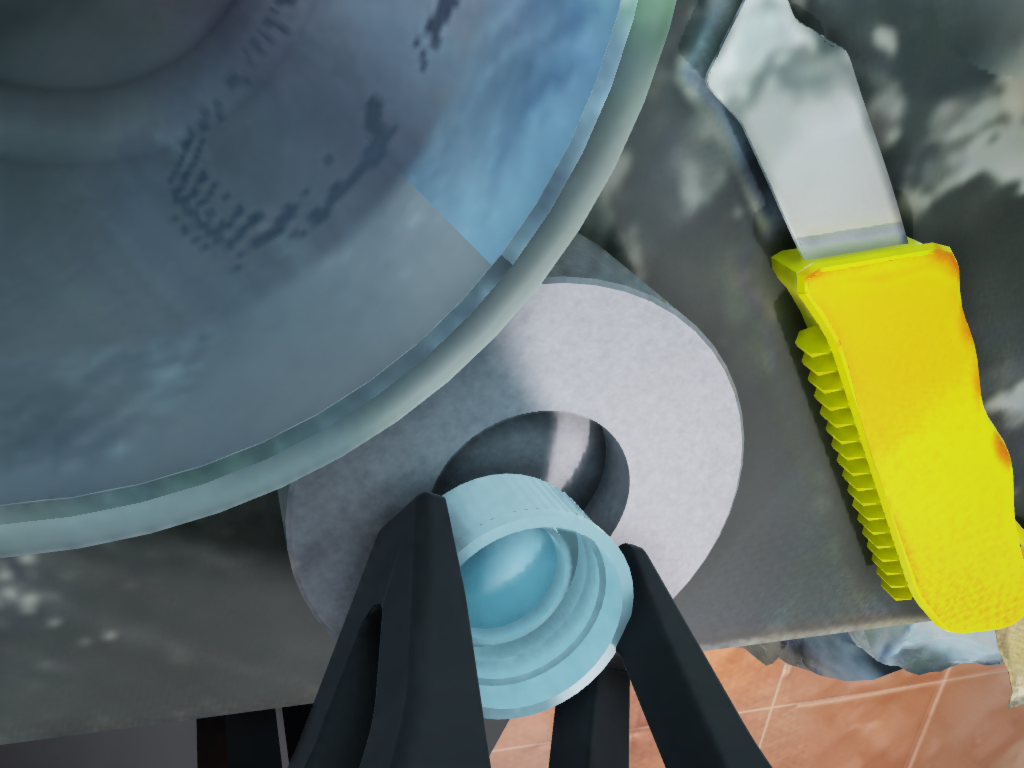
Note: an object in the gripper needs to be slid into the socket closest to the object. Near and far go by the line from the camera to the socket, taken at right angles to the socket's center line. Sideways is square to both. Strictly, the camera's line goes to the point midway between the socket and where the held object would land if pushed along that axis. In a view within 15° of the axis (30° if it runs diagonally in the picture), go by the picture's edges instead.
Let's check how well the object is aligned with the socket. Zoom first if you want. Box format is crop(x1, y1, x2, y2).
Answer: crop(250, 298, 720, 768)
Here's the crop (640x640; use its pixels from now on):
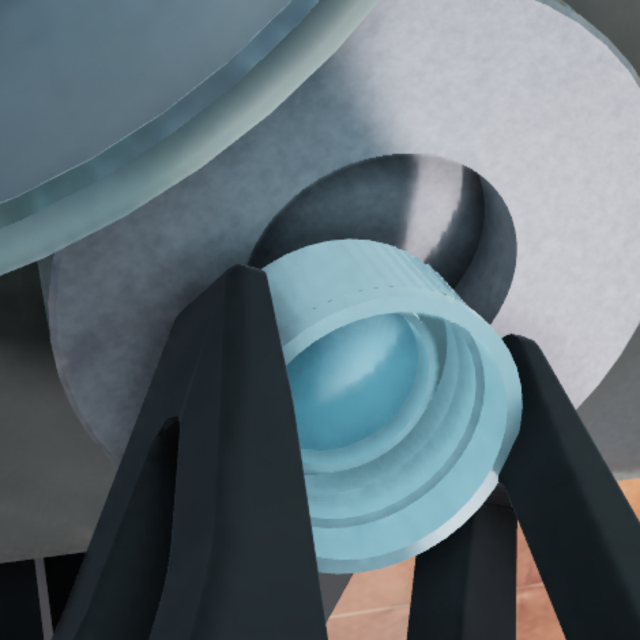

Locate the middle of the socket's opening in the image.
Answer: (383, 281)

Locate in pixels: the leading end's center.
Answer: (328, 360)

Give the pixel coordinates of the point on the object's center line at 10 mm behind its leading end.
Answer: (359, 407)

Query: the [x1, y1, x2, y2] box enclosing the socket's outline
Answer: [241, 153, 516, 398]

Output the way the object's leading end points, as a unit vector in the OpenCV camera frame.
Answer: [-0.34, -0.32, 0.88]

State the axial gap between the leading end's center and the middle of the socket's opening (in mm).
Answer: 3.2 mm

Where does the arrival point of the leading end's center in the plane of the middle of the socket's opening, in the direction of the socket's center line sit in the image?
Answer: (320, 343)

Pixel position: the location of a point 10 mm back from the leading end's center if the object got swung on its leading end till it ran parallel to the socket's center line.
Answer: (355, 418)

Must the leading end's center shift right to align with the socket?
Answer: yes

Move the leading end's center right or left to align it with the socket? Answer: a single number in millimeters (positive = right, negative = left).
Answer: 9.4

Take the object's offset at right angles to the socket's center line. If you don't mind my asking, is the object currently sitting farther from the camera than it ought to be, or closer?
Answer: farther

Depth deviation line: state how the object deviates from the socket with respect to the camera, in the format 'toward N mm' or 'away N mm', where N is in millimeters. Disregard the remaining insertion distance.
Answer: away 3.5 mm

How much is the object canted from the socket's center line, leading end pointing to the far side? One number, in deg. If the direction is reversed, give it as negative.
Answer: 5

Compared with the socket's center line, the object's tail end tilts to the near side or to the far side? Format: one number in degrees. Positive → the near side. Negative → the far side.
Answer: 5

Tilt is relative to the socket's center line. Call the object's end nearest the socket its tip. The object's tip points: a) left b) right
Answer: a
